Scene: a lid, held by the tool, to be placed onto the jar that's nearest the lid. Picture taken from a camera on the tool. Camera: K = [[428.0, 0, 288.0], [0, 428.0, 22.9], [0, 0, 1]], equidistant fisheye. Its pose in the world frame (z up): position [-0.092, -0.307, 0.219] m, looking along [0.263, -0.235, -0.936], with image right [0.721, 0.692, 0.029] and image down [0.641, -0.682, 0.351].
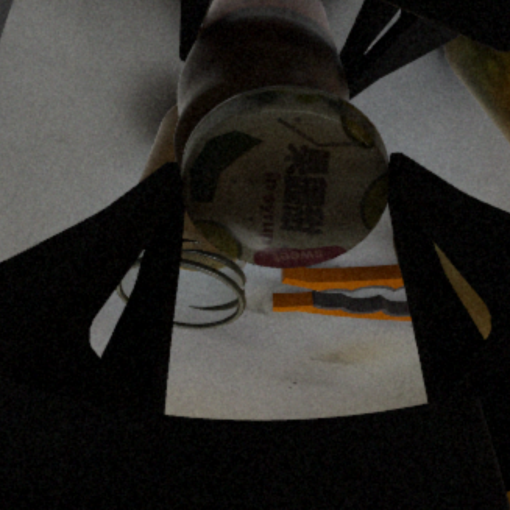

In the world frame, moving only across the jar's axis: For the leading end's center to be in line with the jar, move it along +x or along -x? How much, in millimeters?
5.6 mm -x
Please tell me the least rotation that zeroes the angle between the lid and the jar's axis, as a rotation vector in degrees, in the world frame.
[4, 5, 0]
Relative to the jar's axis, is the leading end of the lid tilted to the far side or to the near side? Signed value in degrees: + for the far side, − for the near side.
6.6
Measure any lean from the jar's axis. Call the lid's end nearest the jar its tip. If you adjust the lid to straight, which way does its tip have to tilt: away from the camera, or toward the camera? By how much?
Toward the camera, 6.6 degrees
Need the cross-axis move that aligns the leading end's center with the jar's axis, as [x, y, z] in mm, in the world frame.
[-5.6, -4.8, 0.0]
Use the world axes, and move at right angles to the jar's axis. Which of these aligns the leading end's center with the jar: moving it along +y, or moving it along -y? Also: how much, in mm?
4.8 mm -y
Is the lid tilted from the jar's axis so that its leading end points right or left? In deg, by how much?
0.6 degrees right
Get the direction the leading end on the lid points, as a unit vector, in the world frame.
[0.08, -0.08, -0.99]
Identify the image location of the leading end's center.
[285, 178]
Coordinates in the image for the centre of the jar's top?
[259, 163]
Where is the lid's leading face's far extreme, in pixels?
[283, 251]
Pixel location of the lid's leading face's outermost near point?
[287, 83]
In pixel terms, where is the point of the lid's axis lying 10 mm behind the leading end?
[285, 199]
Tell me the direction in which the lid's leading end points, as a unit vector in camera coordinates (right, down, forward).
[-0.02, -0.24, 0.97]
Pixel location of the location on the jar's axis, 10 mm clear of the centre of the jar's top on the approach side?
[258, 186]
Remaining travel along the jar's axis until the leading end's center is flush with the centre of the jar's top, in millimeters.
6.2 mm
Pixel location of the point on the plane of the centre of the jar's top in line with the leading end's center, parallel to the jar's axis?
[284, 164]
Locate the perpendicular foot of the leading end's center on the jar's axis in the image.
[259, 177]
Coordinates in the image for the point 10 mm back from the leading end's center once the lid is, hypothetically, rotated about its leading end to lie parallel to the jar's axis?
[286, 202]
